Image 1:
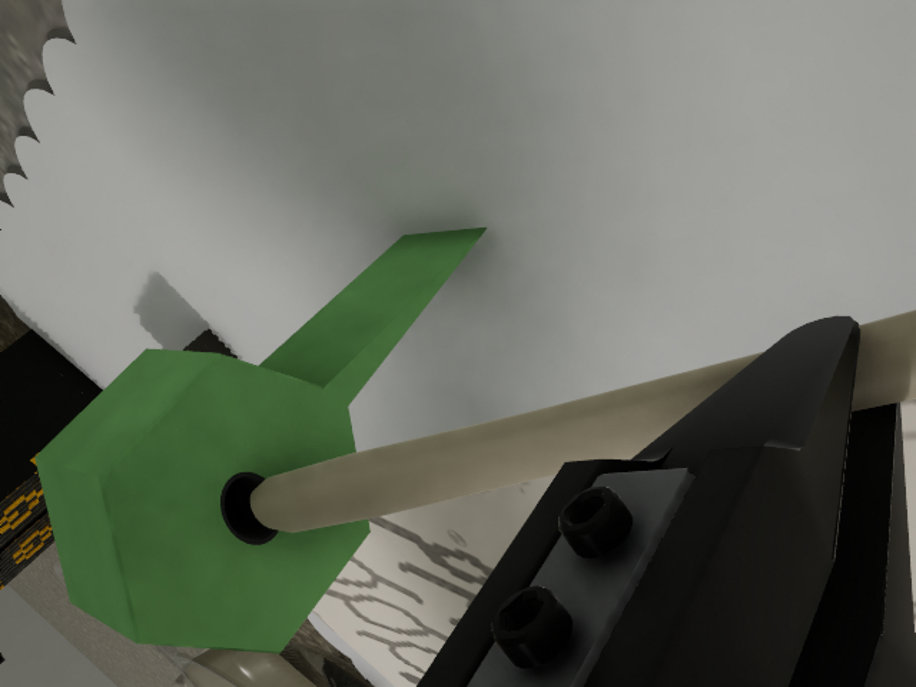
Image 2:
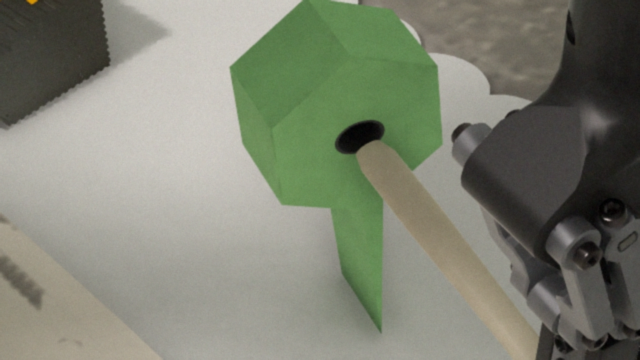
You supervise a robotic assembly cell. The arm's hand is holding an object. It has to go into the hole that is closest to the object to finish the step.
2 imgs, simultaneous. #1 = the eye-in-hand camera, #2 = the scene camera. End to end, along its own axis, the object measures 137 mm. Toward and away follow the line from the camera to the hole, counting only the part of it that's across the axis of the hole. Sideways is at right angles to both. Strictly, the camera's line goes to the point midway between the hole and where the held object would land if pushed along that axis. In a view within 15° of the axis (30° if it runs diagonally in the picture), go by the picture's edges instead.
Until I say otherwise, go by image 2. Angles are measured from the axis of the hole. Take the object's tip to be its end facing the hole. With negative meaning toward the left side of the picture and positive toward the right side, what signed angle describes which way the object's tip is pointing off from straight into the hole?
-2°

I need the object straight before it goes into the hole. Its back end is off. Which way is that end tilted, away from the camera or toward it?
Away from the camera.

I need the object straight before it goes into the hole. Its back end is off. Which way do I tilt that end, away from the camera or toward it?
Toward the camera.

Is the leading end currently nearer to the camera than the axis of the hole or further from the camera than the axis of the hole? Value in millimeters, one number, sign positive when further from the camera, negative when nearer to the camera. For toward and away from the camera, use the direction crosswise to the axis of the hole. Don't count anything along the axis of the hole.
0.5

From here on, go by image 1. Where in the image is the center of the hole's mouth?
(252, 508)

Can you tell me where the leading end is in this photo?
(263, 509)

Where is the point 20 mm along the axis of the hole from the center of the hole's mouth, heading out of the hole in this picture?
(313, 527)

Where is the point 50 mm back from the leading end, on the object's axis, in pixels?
(464, 460)

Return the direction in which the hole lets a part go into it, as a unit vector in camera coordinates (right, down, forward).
[-0.69, -0.02, 0.72]

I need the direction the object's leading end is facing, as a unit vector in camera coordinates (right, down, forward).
[-0.73, 0.26, 0.63]

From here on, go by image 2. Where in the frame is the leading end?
(366, 146)

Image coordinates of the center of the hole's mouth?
(359, 137)

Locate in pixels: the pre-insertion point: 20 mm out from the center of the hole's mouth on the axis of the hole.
(390, 179)

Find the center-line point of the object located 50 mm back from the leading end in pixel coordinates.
(469, 276)

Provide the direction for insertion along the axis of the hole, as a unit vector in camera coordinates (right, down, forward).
[-0.40, -0.60, 0.69]

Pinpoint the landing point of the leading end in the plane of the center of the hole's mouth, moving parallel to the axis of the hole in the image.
(360, 138)

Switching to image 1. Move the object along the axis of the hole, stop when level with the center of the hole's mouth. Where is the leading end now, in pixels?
(252, 505)

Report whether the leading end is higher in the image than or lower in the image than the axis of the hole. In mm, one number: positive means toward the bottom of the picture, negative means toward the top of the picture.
-0.5
